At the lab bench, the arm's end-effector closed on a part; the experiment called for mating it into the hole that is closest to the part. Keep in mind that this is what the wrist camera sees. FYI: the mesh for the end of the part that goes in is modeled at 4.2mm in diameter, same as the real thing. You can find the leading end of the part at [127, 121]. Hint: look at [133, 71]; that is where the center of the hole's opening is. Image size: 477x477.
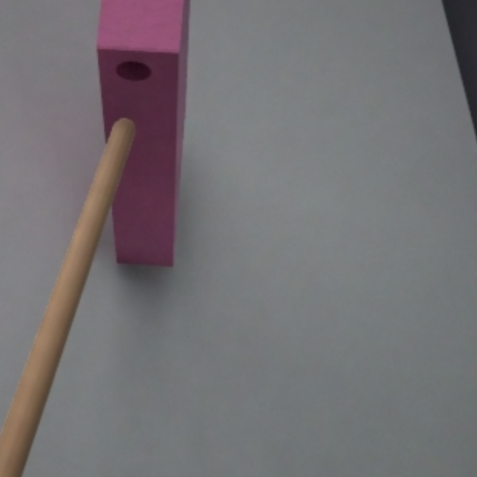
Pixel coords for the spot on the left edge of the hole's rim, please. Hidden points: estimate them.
[115, 69]

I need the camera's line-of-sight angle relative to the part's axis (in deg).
53

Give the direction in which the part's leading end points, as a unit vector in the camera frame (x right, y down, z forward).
[0.27, -0.84, 0.48]

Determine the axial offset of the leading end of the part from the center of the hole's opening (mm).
6.7

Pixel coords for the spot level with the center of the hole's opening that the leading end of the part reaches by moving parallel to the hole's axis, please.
[130, 86]

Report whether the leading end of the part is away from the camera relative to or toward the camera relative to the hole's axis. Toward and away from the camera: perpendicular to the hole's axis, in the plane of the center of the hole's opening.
away

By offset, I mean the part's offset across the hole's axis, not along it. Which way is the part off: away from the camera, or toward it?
away

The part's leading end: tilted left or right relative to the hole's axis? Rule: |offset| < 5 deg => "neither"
right

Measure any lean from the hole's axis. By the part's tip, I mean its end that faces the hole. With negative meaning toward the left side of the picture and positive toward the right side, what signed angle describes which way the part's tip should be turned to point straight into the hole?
-11°

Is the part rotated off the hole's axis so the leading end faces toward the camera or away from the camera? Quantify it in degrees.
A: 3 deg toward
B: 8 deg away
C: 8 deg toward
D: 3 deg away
B

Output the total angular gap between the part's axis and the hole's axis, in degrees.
14
